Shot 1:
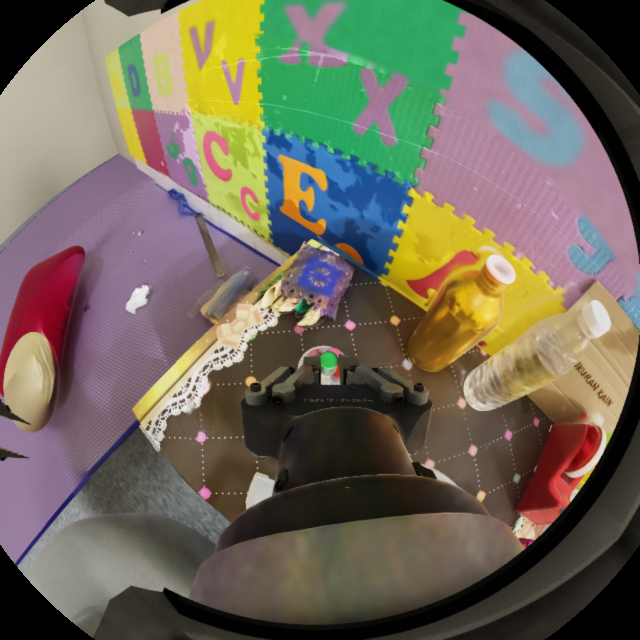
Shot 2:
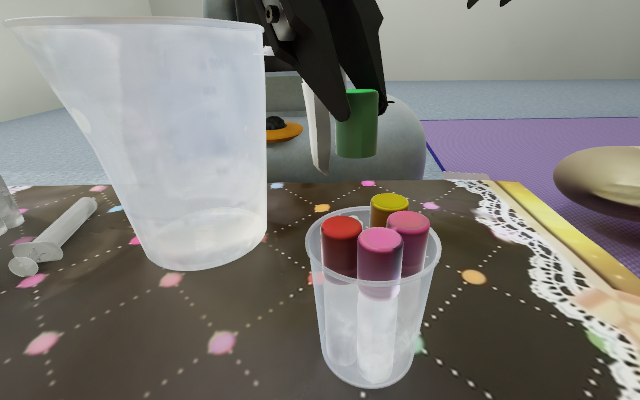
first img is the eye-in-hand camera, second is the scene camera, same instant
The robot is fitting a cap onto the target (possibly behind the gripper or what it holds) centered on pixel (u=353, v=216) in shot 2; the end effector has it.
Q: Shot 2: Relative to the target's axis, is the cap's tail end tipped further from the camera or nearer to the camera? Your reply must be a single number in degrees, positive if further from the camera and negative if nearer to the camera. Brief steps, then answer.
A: If it were straight, the cap would be seen about 71° from end-on
It's seen about 74° from end-on
Its tail end leans 74 - 71 = 3° further from the camera, so its leading end points nearer to the camera
=> 3
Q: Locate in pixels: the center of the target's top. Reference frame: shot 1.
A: (325, 378)
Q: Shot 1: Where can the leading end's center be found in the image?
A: (327, 367)
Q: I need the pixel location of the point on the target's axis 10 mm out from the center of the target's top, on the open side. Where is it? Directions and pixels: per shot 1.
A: (325, 375)
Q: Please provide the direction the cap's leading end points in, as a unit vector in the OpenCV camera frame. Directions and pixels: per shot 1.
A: [-0.02, 0.44, 0.90]
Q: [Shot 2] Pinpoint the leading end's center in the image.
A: (356, 152)
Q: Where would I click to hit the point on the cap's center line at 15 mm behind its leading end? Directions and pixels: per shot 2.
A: (356, 114)
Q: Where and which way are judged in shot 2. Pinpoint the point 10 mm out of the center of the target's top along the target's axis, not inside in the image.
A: (353, 196)
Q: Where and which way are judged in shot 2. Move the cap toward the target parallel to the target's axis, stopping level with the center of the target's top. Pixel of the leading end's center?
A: (355, 218)
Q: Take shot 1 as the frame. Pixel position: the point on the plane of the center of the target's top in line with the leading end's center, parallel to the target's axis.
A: (325, 377)
